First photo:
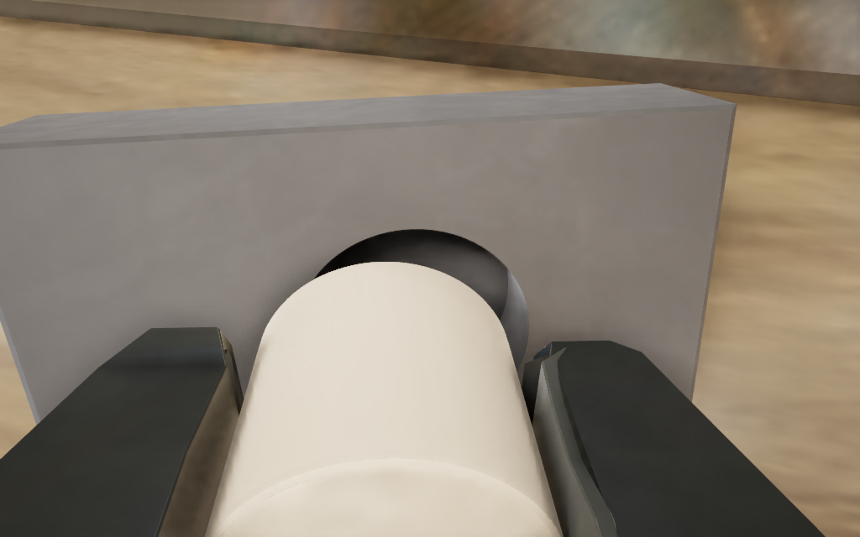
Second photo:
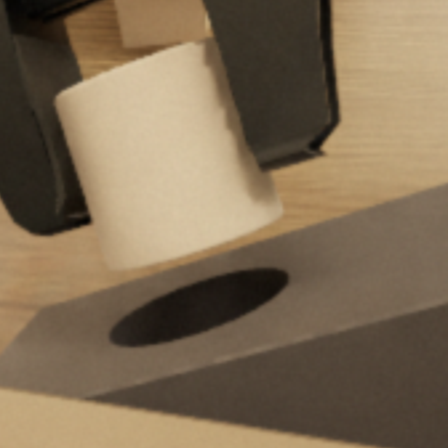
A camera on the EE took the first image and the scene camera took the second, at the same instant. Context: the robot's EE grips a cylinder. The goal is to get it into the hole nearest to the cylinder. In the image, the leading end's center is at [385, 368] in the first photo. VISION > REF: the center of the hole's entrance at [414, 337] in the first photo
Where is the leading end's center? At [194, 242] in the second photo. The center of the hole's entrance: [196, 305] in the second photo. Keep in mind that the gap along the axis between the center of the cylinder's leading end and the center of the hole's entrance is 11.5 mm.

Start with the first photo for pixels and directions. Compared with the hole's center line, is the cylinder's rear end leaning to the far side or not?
yes

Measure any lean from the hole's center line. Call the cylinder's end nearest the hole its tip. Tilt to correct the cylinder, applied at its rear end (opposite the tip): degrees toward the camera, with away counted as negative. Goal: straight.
5°
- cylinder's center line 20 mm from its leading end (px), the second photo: [158, 127]
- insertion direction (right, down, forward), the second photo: [0.37, 0.90, 0.22]
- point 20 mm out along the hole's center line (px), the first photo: [424, 424]
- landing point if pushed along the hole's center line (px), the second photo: [217, 303]
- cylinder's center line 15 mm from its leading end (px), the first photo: [385, 457]

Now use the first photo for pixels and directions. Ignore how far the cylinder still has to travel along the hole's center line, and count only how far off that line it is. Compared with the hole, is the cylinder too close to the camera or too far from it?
Too close

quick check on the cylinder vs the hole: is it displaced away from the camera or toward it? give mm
toward the camera, 2.5 mm
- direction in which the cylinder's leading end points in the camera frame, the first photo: [-0.06, -0.46, 0.88]
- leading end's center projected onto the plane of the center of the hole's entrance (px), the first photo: [384, 323]

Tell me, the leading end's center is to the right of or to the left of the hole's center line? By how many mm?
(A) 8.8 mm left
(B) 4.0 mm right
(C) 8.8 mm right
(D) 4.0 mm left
D

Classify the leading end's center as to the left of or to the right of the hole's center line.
left
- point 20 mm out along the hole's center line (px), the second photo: [157, 199]

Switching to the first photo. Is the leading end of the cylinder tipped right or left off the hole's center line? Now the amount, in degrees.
1° right

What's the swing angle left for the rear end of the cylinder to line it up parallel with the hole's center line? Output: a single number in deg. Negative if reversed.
-1
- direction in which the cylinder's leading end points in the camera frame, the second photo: [0.32, 0.93, 0.15]

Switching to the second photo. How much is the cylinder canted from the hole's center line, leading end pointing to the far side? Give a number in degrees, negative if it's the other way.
-4

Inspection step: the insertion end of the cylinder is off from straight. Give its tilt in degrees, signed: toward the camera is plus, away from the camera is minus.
4°
